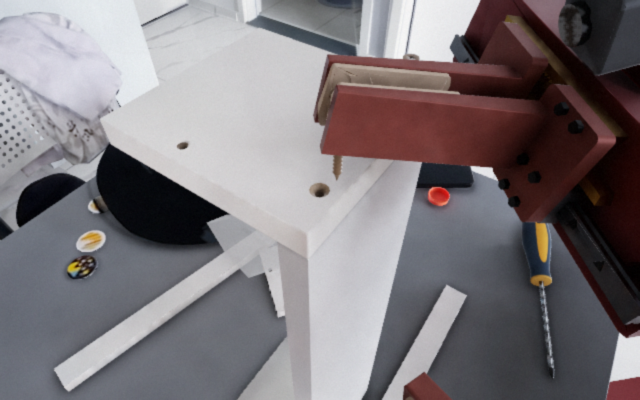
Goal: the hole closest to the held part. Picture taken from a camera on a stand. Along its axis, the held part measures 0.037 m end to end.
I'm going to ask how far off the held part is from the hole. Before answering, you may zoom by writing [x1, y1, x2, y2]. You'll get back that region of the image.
[280, 120, 380, 220]
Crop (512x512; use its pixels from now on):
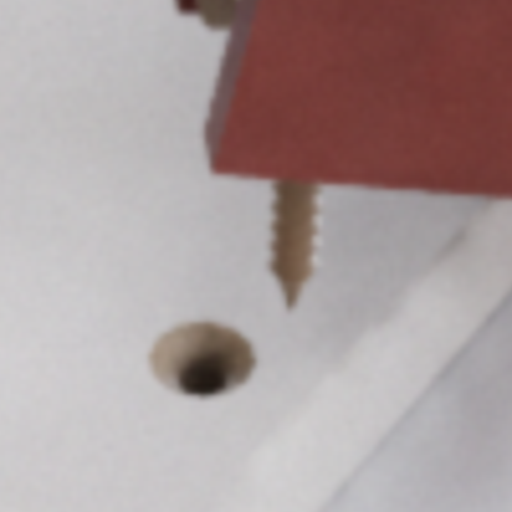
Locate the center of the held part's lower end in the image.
(290, 313)
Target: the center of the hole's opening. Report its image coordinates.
(202, 359)
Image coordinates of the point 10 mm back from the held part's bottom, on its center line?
(295, 207)
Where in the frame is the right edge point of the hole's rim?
(247, 360)
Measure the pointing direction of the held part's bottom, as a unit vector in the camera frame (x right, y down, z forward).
[-0.01, 0.68, 0.73]
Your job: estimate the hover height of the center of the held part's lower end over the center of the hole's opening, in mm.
4.5 mm
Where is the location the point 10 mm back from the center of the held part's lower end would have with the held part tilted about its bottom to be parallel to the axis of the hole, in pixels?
(295, 207)
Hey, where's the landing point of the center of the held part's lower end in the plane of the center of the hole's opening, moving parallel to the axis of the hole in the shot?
(288, 357)
